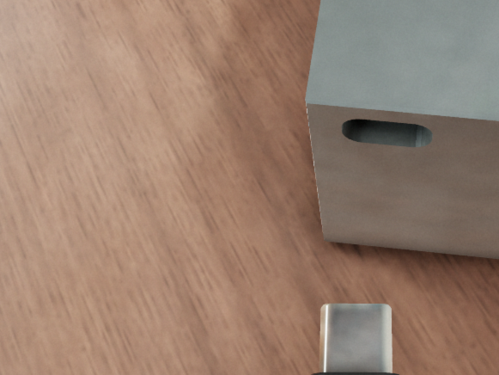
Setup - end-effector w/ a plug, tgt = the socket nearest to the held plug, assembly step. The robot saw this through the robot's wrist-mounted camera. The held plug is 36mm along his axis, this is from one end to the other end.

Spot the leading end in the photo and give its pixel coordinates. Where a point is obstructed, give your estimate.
(356, 305)

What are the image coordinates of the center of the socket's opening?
(386, 133)

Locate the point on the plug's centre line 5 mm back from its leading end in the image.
(355, 349)

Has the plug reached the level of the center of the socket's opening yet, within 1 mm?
no

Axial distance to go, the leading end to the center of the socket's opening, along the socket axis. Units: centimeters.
2.27 cm

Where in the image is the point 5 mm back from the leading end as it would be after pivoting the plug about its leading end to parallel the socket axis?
(351, 349)

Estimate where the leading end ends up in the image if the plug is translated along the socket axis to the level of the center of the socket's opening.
(374, 132)

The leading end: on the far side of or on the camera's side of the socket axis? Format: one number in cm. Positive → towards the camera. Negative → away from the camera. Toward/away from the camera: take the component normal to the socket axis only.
0.00

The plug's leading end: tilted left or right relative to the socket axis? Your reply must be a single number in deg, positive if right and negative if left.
-5.9

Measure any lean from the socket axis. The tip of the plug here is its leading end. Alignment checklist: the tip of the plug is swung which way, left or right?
left

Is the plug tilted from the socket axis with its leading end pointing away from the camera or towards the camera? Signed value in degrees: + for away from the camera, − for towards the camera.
0.7
